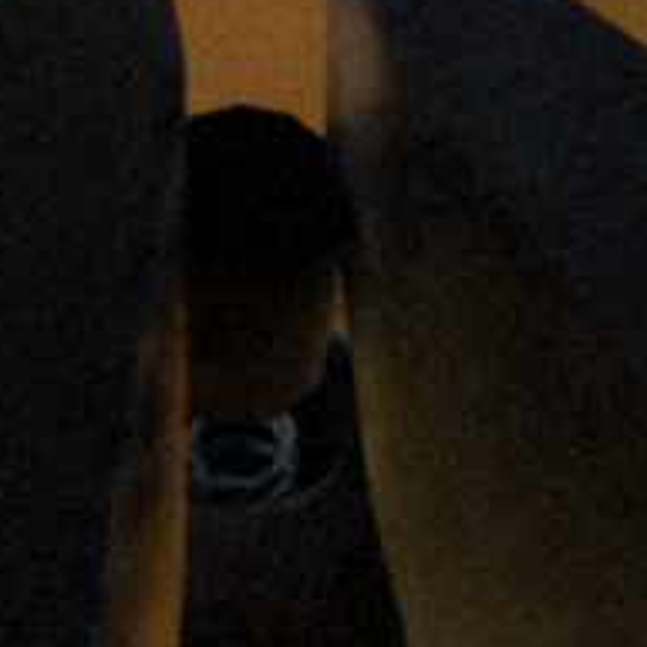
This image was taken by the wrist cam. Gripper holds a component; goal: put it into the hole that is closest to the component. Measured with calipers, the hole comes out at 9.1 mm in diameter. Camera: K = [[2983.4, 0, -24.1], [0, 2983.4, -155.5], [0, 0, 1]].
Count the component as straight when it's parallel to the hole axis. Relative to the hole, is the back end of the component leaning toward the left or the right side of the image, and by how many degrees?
Toward the right side, 4 degrees
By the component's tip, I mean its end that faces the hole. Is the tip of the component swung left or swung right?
It's swung left.
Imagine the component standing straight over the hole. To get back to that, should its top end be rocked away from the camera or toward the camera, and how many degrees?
Away from the camera, 11 degrees.
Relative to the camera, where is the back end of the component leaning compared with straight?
Toward the camera
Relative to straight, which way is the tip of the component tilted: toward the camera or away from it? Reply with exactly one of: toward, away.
away
